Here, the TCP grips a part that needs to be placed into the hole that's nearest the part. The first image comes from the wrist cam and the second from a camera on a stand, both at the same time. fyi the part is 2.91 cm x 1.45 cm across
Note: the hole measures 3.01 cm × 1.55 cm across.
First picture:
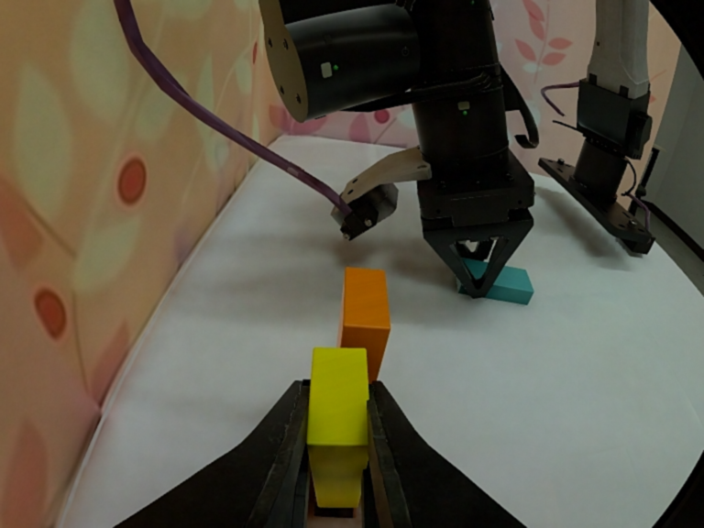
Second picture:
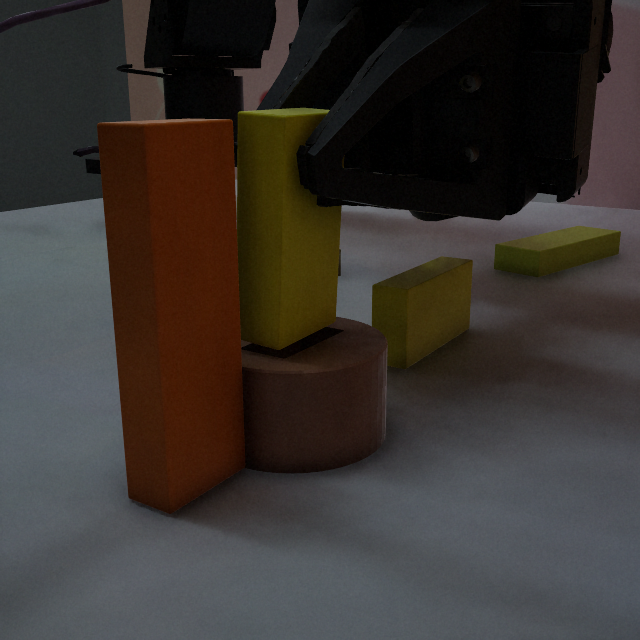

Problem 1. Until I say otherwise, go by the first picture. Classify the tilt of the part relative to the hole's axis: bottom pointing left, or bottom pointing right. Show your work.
Bottom at (337, 472)
50 mm back along its center line: (339, 410)
If it were straight, that would be at (351, 412)
The difference has a component of 12.4 px left
At about 3.8 px/mm, that's 12.4 / 3.8 = 3.3 mm
Its top leans asin(3.3 / 50) = 4° that way, so its bottom points right
Answer: Right
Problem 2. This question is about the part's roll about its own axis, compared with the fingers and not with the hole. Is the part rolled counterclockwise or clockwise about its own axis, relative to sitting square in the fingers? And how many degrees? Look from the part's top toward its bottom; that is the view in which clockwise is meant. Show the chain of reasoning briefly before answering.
Across its bottom, its midline runs from (318, 472) to (357, 472)
Square in the fingers, that would run from (318, 471) to (357, 473)
So it's rolled about 1° counterclockwise
Answer: Counterclockwise, 1 degree
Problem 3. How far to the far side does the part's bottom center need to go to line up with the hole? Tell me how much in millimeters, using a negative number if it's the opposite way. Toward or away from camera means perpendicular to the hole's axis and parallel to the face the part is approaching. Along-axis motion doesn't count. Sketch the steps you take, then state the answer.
The first picture: bottom at (337, 472), hole at (336, 481)
The second picture: bottom at (287, 330), hole at (293, 339)
Let g be the gap along the axis, d the offset away from the first picture's camera, and s the offset to the right in the first picture
s ≈ -0.2 mm
In the first picture it looks 3.4 mm out along the axis: 0.31 g + 0.95 d = 3.4
In the second picture it looks 2.5 mm out along the axis: 0.95 g - 0.22 d + 0.22 s = 2.5
Solving: g = 3.3 mm, d = 2.5 mm
Answer: -2.5
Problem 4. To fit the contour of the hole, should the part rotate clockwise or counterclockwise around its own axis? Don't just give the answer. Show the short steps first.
Across its bottom, its midline runs from (318, 472) to (357, 472)
Matched to the hole, that would run from (318, 471) to (357, 473)
So it's rolled about 2° counterclockwise
Answer: Clockwise
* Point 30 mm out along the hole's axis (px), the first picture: (342, 453)
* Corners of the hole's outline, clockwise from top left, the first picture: (318, 445), (356, 448), (356, 518), (313, 516)
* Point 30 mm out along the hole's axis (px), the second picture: (292, 234)
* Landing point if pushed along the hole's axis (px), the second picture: (287, 341)
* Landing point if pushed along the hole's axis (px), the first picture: (337, 475)
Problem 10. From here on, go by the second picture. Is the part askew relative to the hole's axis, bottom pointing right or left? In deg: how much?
Left, 3 degrees
